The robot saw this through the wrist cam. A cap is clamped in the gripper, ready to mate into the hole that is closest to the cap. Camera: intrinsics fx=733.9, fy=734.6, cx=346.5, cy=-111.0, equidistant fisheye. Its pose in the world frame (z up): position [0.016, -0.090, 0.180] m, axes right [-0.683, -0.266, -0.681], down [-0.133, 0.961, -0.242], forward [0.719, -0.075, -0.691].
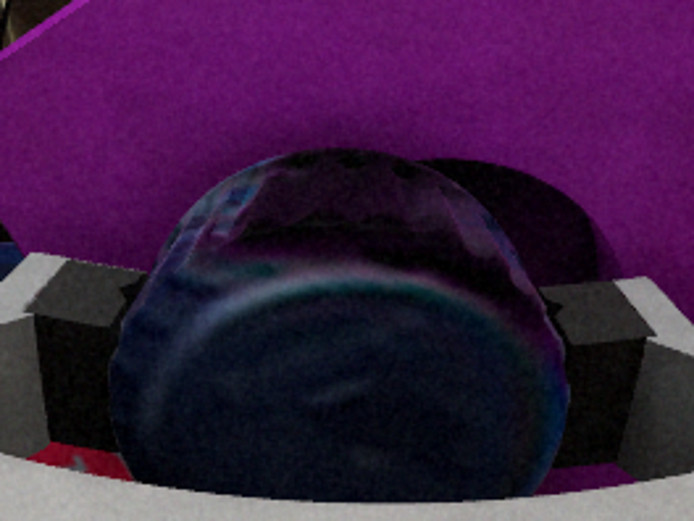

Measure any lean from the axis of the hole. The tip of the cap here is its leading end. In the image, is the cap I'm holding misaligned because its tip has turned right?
No

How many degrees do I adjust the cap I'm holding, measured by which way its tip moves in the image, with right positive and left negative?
5°

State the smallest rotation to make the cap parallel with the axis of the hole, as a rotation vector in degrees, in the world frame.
[-4, 4, -3]

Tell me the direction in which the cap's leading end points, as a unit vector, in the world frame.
[0.70, 0.09, -0.71]

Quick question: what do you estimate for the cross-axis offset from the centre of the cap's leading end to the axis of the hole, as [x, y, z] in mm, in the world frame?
[-10.0, -0.3, -8.6]

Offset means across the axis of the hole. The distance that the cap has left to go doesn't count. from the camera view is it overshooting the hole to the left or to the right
to the left

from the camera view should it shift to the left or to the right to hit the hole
to the right

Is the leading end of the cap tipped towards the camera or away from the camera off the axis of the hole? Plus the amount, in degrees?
4° away

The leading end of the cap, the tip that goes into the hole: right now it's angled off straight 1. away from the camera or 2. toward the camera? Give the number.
1

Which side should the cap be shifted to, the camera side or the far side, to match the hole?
The far side, 3.0 mm.

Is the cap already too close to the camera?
Yes
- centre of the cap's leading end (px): (338, 326)
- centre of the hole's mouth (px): (437, 336)
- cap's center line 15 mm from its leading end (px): (338, 381)
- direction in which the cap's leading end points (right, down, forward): [-0.01, 0.16, 0.99]
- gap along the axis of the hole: 3.3 mm
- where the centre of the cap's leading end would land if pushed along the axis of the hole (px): (340, 315)
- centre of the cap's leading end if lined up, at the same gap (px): (439, 348)
